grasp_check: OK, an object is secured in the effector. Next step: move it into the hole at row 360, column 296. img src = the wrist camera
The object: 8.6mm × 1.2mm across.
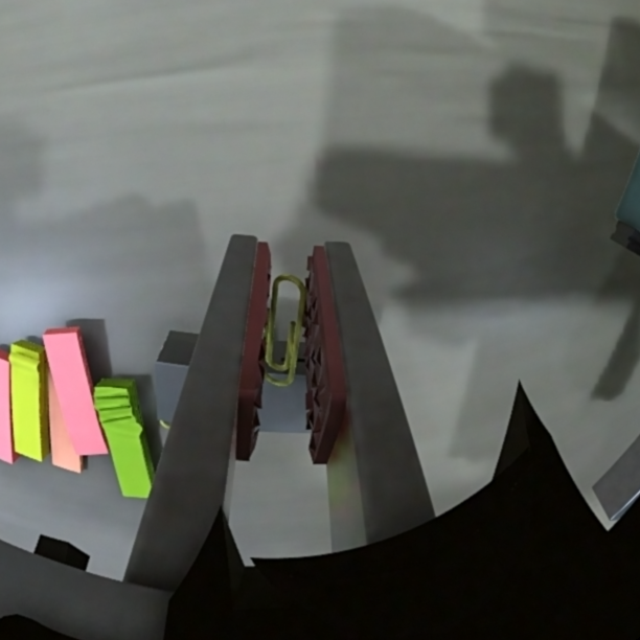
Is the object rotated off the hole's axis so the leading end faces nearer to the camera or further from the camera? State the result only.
Further

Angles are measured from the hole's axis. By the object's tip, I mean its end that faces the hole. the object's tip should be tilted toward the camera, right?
yes

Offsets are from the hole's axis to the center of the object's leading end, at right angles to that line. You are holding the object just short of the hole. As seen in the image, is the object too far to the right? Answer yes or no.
No

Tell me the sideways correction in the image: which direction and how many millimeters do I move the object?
Right, 4.7 mm

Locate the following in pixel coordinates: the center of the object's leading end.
[275, 383]

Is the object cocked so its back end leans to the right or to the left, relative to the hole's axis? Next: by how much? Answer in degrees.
Right, 1 degree

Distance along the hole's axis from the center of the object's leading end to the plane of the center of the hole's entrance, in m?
0.0026 m

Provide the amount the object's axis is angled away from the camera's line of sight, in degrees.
40 degrees

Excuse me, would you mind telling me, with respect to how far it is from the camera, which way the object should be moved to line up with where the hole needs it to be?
Farther from the camera

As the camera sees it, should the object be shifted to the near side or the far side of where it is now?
the far side

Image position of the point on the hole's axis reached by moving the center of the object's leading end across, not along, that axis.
[297, 352]

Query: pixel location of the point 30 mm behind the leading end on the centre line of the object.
[286, 286]

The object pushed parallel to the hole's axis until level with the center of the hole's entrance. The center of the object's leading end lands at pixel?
[274, 391]

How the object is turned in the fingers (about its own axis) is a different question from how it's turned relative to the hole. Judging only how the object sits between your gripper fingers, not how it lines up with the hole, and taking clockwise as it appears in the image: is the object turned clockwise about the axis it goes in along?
Yes

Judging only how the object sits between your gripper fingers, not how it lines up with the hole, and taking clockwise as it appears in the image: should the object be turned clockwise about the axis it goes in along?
No

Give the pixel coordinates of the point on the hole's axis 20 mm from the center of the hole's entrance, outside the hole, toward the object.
[304, 295]

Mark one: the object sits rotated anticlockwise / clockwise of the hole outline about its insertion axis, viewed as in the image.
clockwise
